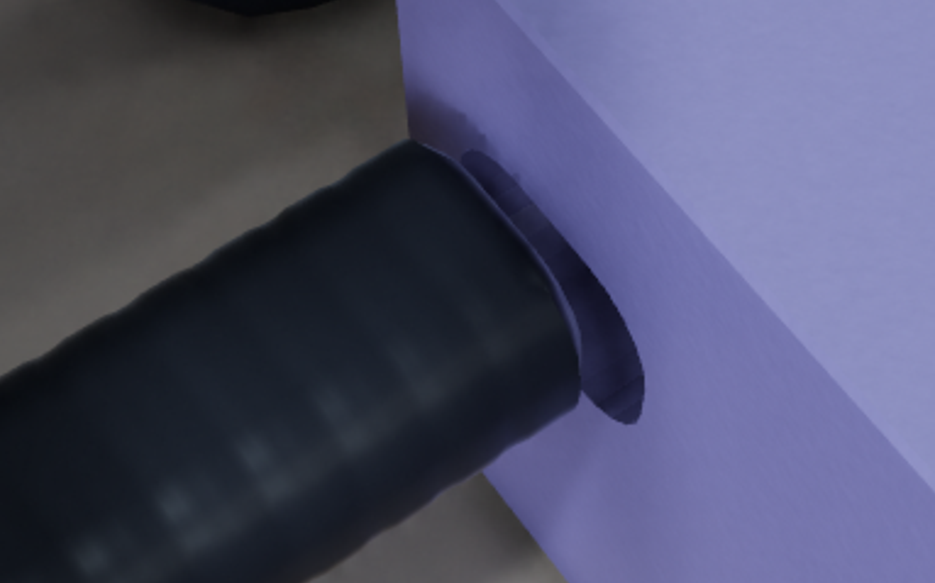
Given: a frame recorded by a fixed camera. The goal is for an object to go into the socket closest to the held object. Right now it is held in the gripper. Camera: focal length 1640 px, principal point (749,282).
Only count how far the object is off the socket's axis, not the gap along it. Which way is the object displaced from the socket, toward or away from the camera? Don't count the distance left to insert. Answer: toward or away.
toward
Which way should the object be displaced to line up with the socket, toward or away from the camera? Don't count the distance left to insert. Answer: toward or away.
away
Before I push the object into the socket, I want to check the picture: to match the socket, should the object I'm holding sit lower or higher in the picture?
lower
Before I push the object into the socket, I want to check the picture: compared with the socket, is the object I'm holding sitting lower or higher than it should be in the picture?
higher
